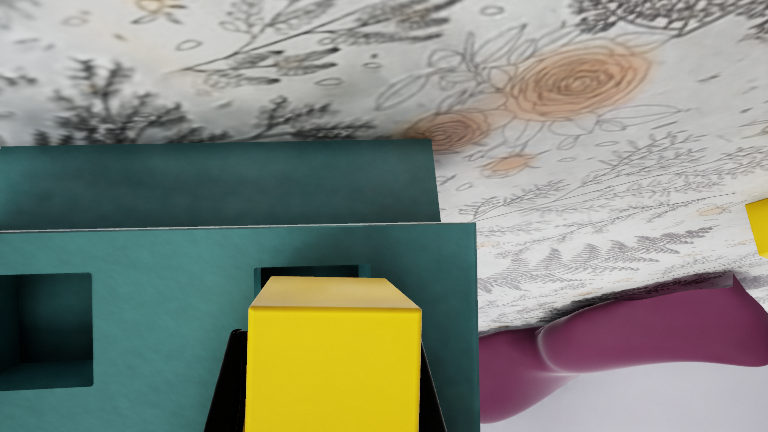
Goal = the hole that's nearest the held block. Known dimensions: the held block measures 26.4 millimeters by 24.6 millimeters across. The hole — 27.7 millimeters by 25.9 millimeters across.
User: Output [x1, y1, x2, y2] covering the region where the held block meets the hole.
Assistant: [170, 152, 450, 432]
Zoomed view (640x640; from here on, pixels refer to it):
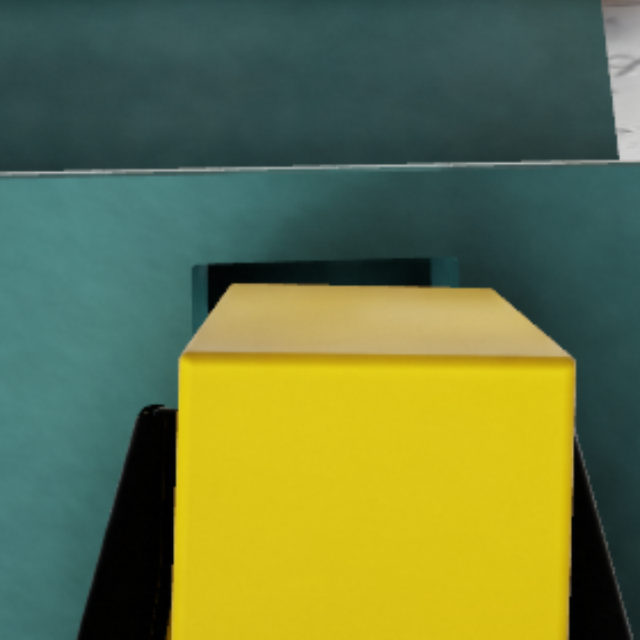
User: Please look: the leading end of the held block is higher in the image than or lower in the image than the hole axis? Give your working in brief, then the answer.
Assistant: Leading end at (359, 408), hole at (328, 385)
Gap along the axis ≈ 6.4 mm
Pushed straight in, it lands at (356, 397)
Its miss has a component of 13.3 px down in the image
Scale that way ≈ 9.61 px/mm
Offset = 13.3 / 9.61 = 1.4 mm
=> lower
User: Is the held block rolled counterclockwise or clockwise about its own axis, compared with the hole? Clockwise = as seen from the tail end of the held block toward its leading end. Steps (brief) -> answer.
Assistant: Across its leading end, its midline runs from (225, 406) to (490, 409)
Matched to the hole, that would run from (225, 413) to (490, 403)
So it's rolled about 3° clockwise
=> clockwise
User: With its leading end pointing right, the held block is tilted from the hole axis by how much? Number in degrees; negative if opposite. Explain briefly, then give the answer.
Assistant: Leading end at (359, 408)
50 mm back along its center line: (376, 541)
If it were straight, that would be at (397, 536)
The difference has a component of 21.8 px left
At about 15.14 px/mm, that's 21.8 / 15.14 = 1.4 mm
Its tail end leans asin(1.4 / 50) = 2° that way, so its leading end points right
=> +2
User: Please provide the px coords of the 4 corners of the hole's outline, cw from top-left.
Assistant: (191, 264), (458, 256), (463, 502), (195, 516)
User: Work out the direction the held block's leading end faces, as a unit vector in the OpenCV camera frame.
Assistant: [-0.11, 0.00, 0.99]
